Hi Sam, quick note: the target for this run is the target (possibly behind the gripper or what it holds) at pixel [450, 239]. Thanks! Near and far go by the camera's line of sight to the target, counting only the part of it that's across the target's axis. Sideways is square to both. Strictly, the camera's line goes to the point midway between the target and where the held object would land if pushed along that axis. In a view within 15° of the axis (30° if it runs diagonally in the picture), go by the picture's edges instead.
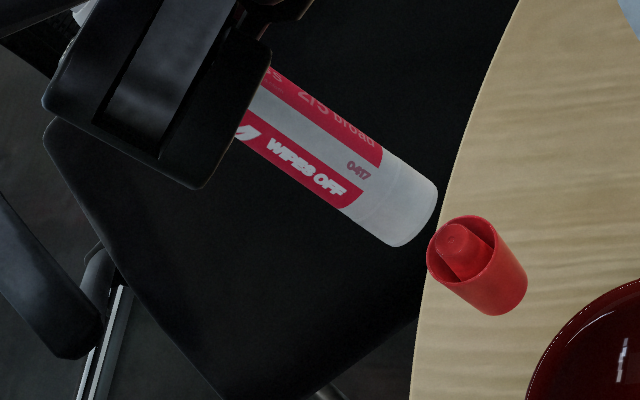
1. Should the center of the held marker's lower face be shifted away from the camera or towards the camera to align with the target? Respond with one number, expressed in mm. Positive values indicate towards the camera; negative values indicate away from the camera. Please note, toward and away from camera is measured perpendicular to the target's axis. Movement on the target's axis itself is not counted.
8.3

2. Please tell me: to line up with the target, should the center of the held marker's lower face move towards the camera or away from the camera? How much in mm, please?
Towards, 8.3 mm

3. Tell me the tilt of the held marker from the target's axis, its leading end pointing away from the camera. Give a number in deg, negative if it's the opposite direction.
-25

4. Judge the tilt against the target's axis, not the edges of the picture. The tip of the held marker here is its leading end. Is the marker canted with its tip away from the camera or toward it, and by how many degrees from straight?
Tip toward the camera, 25°

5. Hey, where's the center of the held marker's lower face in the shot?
[413, 215]

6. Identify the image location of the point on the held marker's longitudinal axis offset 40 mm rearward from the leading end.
[281, 122]

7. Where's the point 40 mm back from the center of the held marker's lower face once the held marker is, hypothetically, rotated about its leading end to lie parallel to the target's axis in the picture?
[325, 134]

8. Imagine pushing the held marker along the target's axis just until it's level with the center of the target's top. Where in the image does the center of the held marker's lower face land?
[425, 227]
